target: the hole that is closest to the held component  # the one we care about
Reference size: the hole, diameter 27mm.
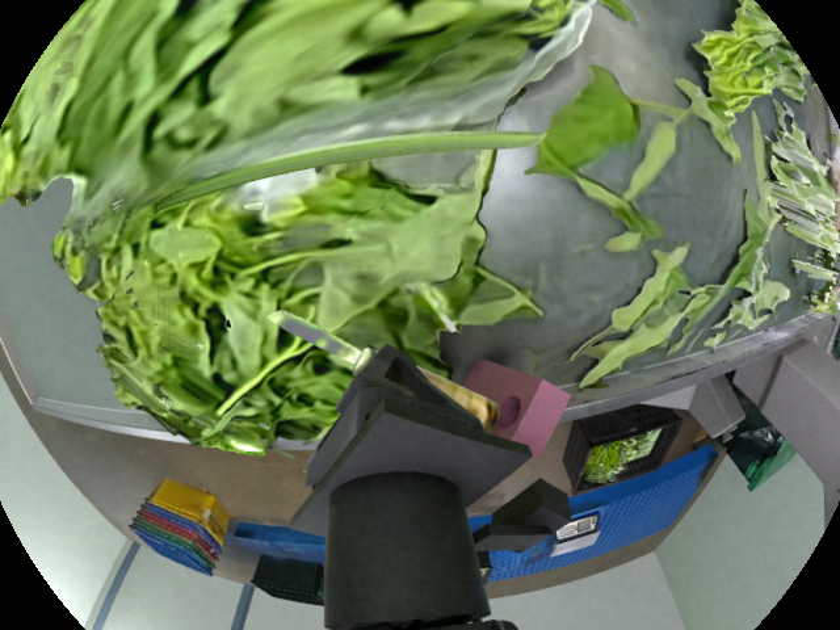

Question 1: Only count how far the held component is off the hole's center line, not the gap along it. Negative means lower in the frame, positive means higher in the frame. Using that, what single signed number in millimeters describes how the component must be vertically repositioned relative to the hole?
+10.4 mm
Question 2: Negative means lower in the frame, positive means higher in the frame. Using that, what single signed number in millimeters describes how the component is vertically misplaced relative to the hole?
-10.4 mm
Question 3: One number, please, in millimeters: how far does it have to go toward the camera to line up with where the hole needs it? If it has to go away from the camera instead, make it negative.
-5.2 mm
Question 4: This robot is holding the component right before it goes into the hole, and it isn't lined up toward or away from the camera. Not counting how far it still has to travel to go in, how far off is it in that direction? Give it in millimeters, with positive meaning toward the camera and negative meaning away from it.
+5.2 mm
